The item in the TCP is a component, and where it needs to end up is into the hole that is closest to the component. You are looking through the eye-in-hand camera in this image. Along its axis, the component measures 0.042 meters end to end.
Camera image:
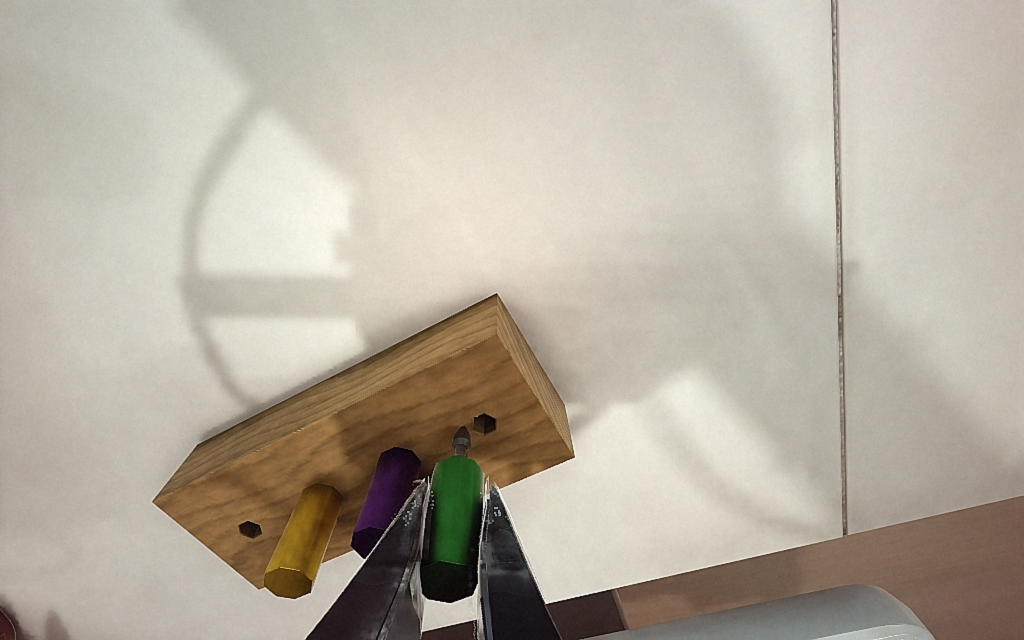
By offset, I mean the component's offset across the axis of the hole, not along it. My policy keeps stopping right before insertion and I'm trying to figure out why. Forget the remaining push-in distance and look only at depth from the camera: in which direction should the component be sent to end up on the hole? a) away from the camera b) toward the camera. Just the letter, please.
a

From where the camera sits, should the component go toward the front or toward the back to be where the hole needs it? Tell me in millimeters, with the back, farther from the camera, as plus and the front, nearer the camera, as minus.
+1.5 mm

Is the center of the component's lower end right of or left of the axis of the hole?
Left

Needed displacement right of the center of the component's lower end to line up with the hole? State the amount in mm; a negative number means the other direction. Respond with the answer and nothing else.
5.2

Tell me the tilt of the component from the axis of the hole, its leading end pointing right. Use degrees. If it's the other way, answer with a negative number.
1
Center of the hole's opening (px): [484, 424]
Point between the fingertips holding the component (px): [454, 513]
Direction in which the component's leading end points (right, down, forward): [-0.01, -0.45, 0.89]

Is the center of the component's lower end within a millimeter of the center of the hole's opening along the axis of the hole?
No
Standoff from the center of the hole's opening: 3.7 mm
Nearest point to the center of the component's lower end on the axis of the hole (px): [483, 434]
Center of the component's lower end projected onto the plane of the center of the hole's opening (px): [464, 419]
